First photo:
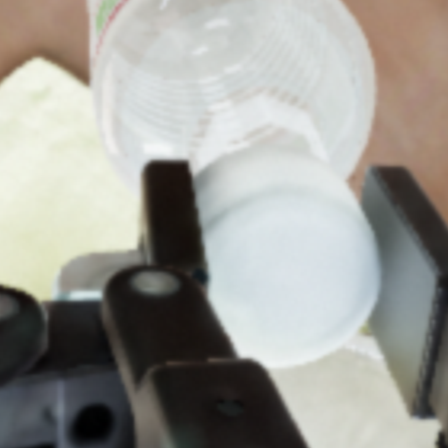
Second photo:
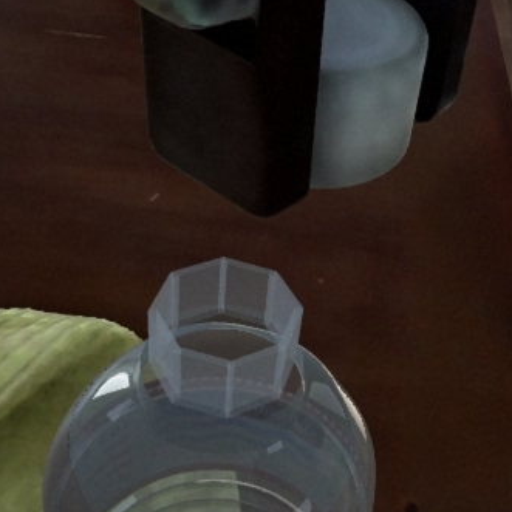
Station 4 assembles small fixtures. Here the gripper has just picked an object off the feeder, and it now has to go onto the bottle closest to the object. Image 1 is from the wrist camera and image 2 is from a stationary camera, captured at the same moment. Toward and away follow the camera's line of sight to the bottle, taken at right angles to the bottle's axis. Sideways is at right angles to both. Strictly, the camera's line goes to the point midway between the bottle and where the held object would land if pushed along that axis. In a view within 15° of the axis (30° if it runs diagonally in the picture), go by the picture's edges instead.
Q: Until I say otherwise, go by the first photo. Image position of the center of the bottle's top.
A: x=269, y=177
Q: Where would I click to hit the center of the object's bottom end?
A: x=263, y=233
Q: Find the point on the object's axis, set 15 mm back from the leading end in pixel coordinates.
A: x=280, y=276
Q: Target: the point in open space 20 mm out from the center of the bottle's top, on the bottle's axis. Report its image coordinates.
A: x=288, y=220
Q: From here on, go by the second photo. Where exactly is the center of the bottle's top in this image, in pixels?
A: x=227, y=309
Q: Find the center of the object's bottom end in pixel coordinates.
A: x=303, y=122
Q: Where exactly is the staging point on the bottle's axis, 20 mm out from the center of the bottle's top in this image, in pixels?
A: x=233, y=217
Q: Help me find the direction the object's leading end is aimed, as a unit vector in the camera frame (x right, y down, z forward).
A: [-0.19, 0.72, 0.67]
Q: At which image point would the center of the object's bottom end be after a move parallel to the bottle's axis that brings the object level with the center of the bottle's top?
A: x=280, y=303
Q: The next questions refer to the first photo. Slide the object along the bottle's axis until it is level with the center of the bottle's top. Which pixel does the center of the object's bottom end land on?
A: x=232, y=151
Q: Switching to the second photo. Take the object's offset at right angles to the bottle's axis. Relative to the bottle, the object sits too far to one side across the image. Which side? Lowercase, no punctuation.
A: right
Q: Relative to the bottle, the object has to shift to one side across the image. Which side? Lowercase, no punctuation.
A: left
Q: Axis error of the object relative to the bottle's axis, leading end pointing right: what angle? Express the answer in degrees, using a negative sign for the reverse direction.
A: 0.0
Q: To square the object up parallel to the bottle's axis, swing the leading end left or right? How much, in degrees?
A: 0.0 degrees
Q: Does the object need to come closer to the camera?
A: Yes.
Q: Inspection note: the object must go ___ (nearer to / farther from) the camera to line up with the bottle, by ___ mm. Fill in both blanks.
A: Nearer to, 2.6 mm
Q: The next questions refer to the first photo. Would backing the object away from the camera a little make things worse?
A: No
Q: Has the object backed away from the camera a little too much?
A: No
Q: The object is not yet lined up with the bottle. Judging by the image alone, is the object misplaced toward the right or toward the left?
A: Toward the left
